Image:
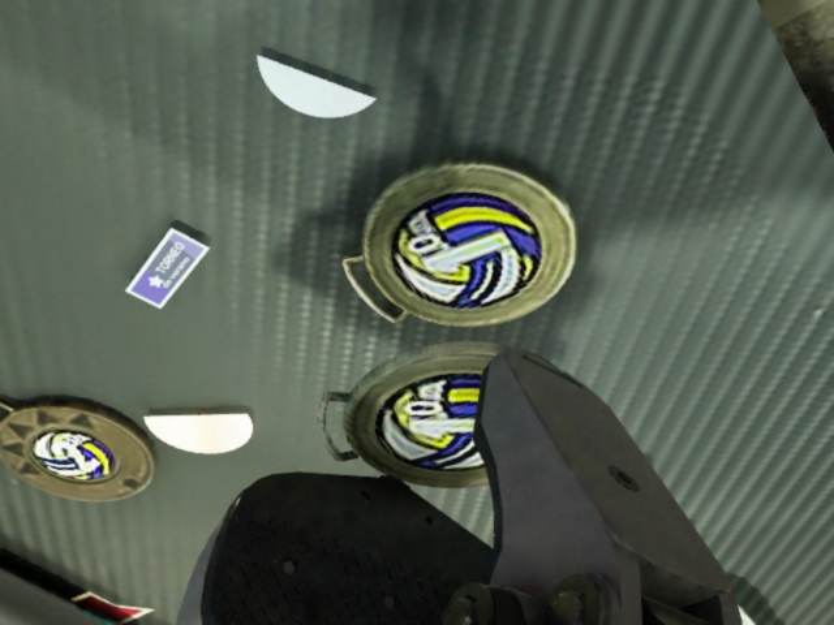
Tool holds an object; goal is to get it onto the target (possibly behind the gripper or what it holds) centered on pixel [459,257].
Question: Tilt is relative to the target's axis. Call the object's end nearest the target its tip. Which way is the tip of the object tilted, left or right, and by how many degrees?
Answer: Left, 3 degrees
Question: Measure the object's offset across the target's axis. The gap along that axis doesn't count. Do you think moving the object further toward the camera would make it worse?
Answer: No
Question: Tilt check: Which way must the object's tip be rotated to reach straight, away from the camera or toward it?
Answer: The tip must be rotated 3° away from the camera.
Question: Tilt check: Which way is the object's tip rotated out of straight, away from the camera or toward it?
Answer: The tip is rotated 3° toward the camera.
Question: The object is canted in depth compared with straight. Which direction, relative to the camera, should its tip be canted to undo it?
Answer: Away from the camera
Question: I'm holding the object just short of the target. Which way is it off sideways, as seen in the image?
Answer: Left.
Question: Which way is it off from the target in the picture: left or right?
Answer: Left
